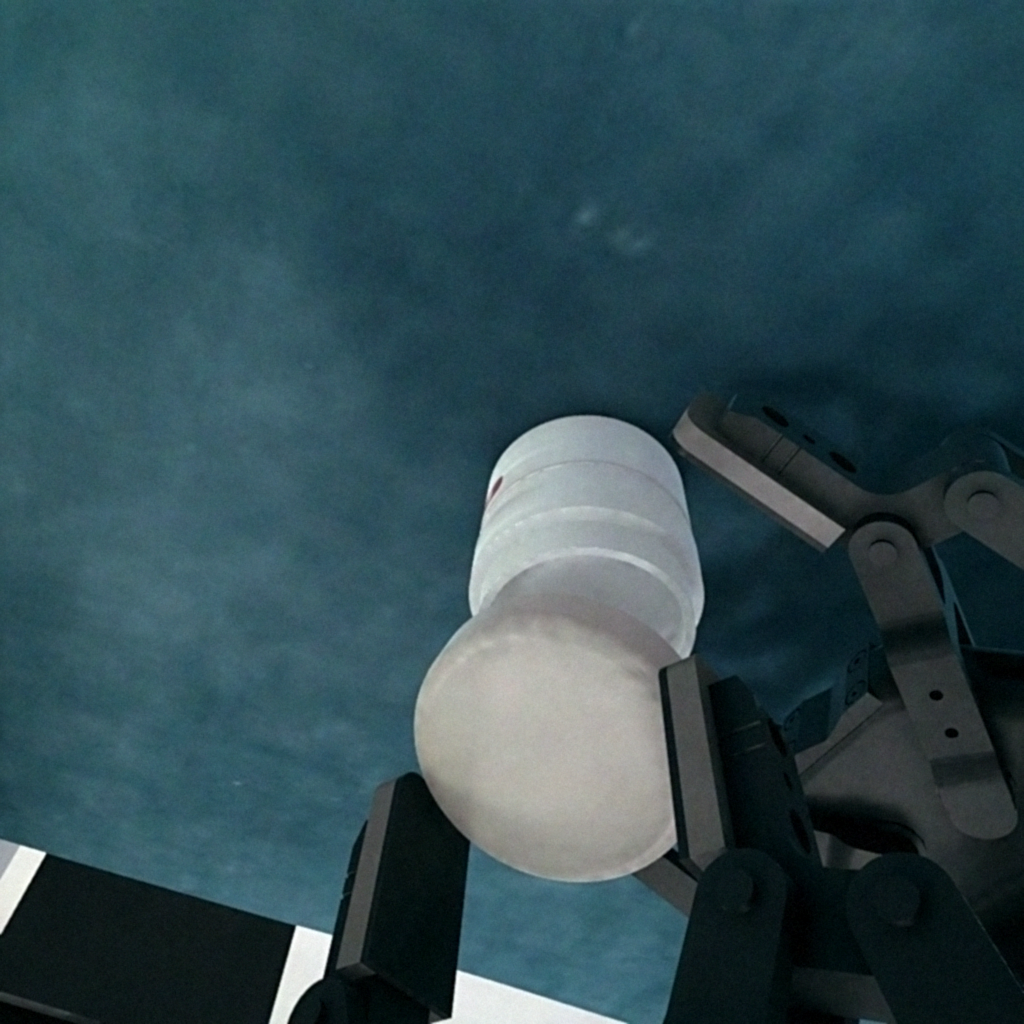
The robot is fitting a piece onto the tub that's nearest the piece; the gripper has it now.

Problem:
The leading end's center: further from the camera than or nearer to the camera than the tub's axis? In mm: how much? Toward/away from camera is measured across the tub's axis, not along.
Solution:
Further, 9.2 mm
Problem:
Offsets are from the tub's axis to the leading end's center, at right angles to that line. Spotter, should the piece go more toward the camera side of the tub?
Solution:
Yes
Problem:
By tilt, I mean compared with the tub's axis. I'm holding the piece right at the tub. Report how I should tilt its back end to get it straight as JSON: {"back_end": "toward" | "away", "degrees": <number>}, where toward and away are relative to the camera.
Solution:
{"back_end": "away", "degrees": 19}
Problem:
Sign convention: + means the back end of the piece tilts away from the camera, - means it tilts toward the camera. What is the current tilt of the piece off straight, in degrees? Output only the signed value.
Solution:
-19
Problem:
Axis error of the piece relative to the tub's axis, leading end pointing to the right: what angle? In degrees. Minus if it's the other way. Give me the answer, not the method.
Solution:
12
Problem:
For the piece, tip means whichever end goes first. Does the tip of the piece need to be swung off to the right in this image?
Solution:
No.
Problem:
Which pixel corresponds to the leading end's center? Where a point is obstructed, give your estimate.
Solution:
(564, 725)
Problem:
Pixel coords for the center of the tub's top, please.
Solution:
(585, 633)
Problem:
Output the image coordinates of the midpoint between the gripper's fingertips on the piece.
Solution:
(555, 763)
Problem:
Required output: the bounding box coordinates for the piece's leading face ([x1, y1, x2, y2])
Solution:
[430, 592, 710, 849]
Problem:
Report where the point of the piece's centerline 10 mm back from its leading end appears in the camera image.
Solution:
(552, 753)
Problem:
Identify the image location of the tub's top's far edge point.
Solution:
(583, 707)
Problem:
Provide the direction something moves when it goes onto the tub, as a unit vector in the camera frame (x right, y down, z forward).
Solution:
[0.07, -0.58, 0.81]
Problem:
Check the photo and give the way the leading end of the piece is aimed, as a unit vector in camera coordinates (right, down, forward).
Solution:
[0.28, -0.27, 0.92]
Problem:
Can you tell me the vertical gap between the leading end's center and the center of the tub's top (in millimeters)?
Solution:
16.1 mm
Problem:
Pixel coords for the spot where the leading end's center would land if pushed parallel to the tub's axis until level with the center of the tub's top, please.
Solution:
(566, 665)
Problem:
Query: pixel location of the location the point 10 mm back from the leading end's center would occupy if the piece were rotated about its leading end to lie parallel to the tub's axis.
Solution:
(563, 768)
